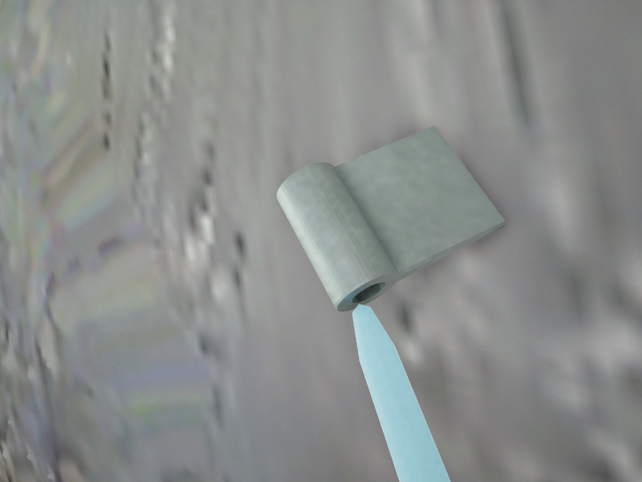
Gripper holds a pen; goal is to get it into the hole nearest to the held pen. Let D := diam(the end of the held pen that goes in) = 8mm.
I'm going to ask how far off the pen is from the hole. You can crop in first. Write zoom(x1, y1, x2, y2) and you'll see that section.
zoom(310, 240, 490, 420)
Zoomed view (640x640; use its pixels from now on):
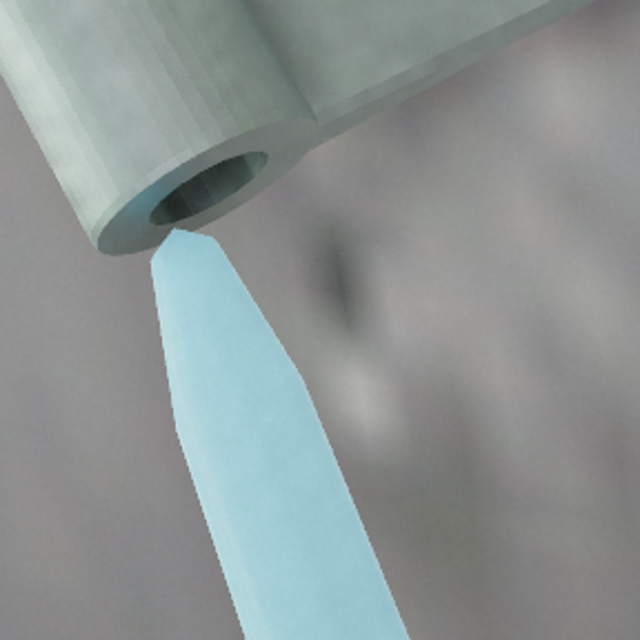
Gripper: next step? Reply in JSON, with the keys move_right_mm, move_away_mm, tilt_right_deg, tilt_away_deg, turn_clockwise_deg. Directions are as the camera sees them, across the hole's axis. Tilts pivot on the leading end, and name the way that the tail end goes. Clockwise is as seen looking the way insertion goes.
{"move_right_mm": 3.2, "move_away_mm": 0.1, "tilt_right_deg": 7, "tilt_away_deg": 17, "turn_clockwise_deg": 0}
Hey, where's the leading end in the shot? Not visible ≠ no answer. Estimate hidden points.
(174, 228)
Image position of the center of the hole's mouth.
(208, 188)
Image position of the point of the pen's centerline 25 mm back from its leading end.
(310, 596)
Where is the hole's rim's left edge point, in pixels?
(149, 222)
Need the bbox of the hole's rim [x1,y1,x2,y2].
[149, 150, 268, 225]
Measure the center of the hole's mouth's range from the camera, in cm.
11.8 cm
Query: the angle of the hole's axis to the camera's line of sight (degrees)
75.1°
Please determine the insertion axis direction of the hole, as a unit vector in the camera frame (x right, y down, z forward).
[-0.45, -0.81, 0.38]
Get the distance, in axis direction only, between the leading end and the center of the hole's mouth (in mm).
1 mm
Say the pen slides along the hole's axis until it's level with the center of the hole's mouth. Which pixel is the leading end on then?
(165, 212)
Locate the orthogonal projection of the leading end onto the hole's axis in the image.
(217, 203)
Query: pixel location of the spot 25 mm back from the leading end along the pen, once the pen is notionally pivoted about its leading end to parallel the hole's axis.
(377, 593)
